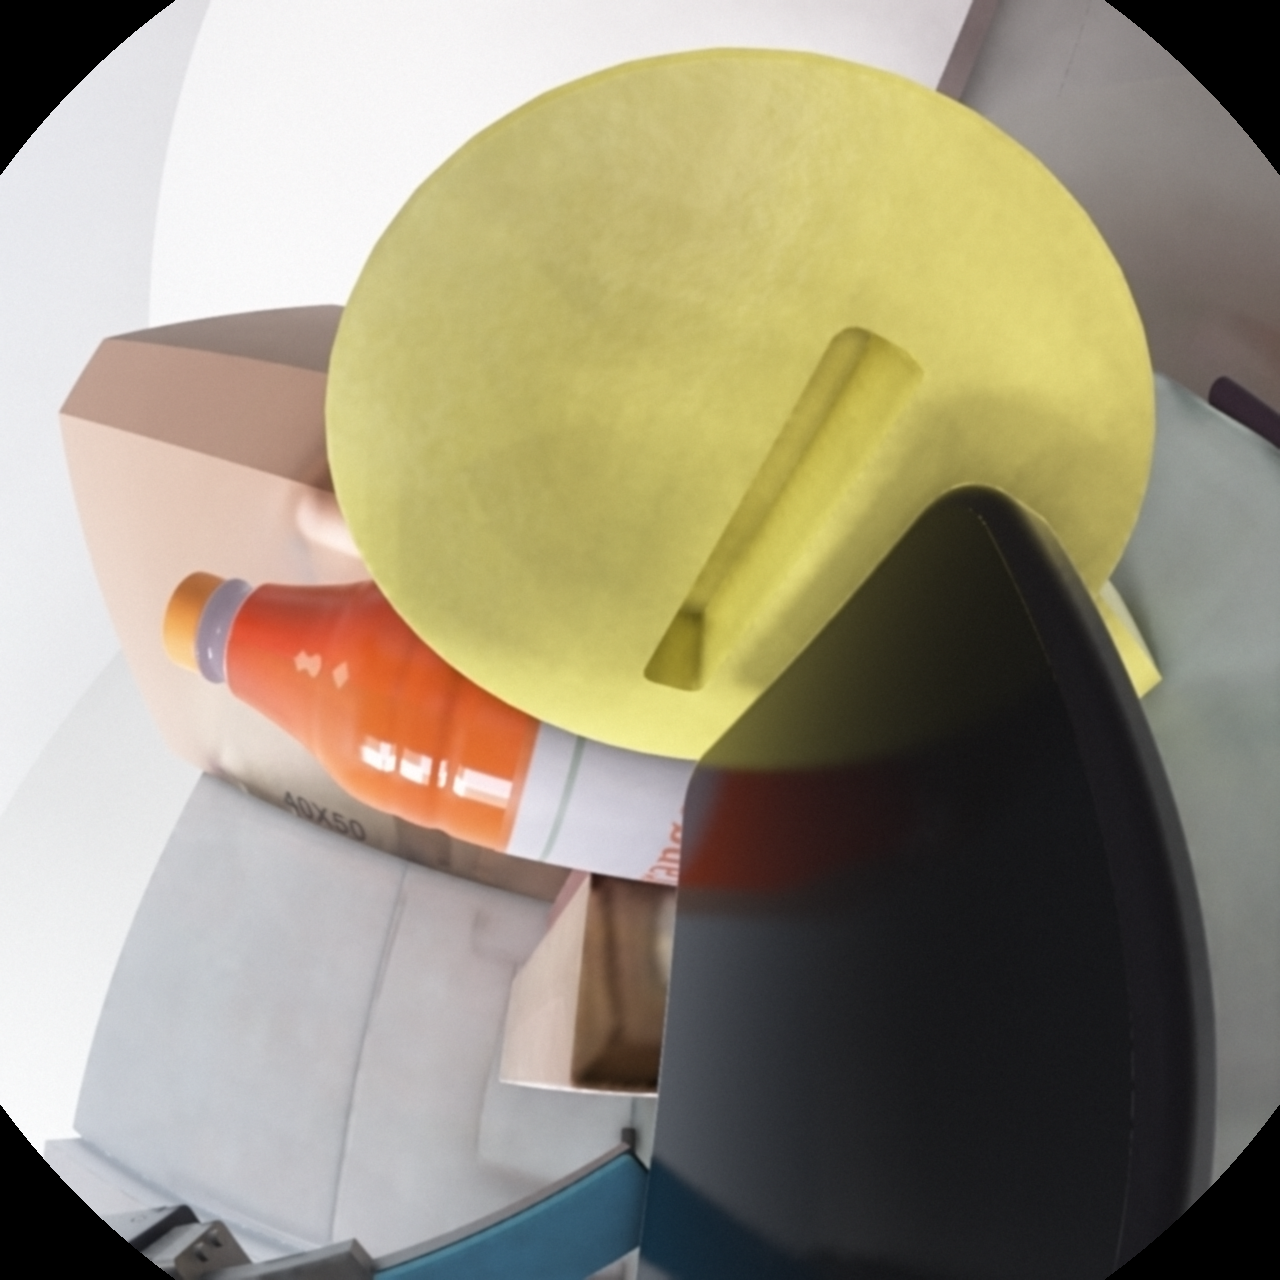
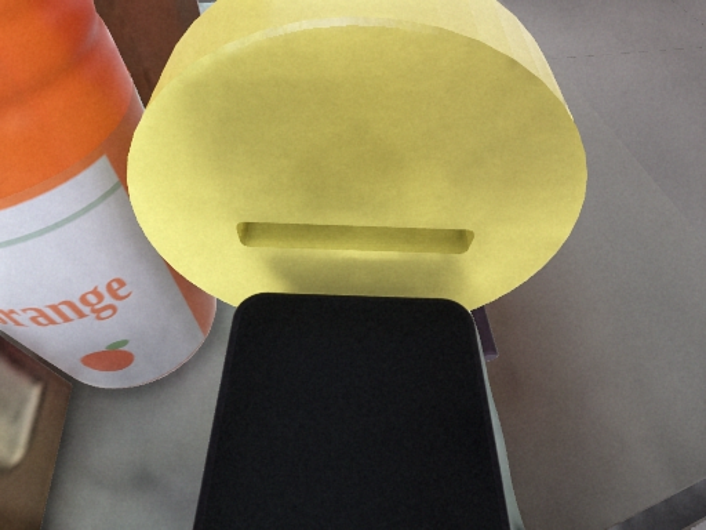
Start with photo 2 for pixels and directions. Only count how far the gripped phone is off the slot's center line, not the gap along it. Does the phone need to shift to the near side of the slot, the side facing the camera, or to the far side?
near
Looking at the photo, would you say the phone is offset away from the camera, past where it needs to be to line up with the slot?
Yes
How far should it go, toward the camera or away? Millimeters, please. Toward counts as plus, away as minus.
+8.7 mm
